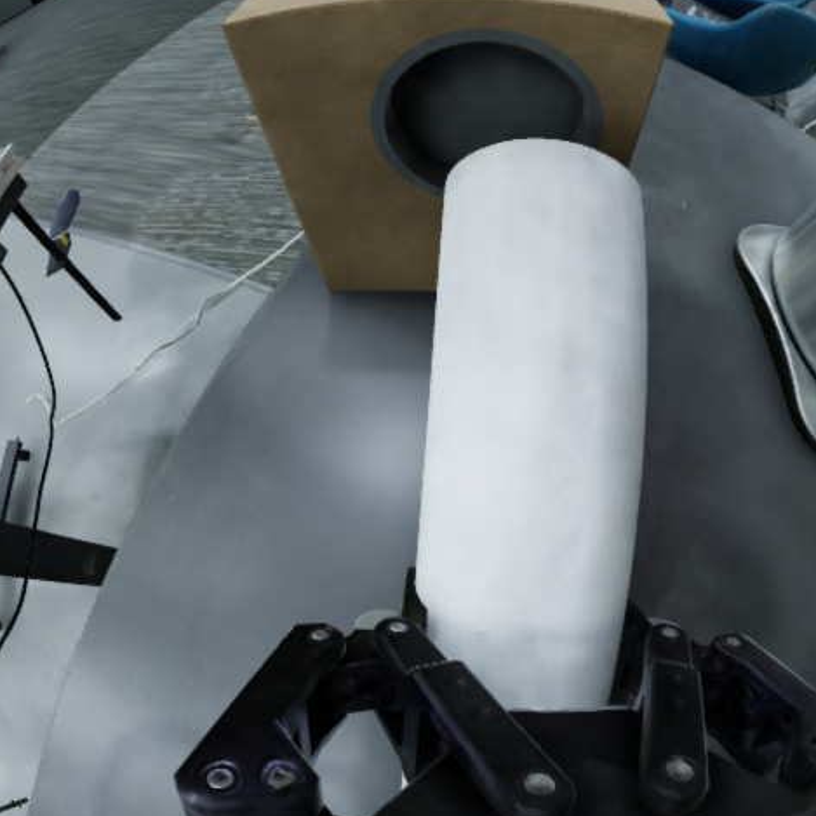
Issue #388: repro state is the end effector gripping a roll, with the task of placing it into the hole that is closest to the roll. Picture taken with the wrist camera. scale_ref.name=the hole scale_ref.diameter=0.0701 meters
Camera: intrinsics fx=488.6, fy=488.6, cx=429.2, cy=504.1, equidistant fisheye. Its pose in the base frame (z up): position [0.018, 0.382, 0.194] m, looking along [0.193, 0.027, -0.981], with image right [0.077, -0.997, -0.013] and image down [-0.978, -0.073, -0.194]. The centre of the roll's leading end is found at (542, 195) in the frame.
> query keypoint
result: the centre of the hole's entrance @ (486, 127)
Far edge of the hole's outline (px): (492, 197)
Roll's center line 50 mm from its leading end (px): (540, 333)
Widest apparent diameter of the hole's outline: 205 px
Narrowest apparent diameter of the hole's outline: 155 px
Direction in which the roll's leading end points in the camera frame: [0.07, -0.99, -0.08]
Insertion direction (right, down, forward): [0.08, -0.98, 0.19]
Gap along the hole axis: 22.5 mm
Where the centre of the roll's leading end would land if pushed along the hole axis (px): (539, 156)
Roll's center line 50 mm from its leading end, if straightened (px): (549, 315)
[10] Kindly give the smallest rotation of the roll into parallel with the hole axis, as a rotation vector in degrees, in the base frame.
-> [0, 16, 0]
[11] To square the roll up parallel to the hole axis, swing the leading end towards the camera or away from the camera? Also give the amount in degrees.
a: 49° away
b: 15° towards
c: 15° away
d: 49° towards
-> c
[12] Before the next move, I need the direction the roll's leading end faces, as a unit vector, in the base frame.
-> [0.96, 0.00, 0.27]
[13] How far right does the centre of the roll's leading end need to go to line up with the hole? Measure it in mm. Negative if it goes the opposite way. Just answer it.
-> -18.0
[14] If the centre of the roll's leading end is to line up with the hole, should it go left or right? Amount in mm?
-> Left, 18.0 mm
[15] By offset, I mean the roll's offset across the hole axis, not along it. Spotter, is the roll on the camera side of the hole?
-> No
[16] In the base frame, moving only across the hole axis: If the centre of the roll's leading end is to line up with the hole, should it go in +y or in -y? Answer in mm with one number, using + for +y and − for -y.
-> 19.7
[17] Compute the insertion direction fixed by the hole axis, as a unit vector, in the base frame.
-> [1.00, 0.00, 0.00]
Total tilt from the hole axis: 16°
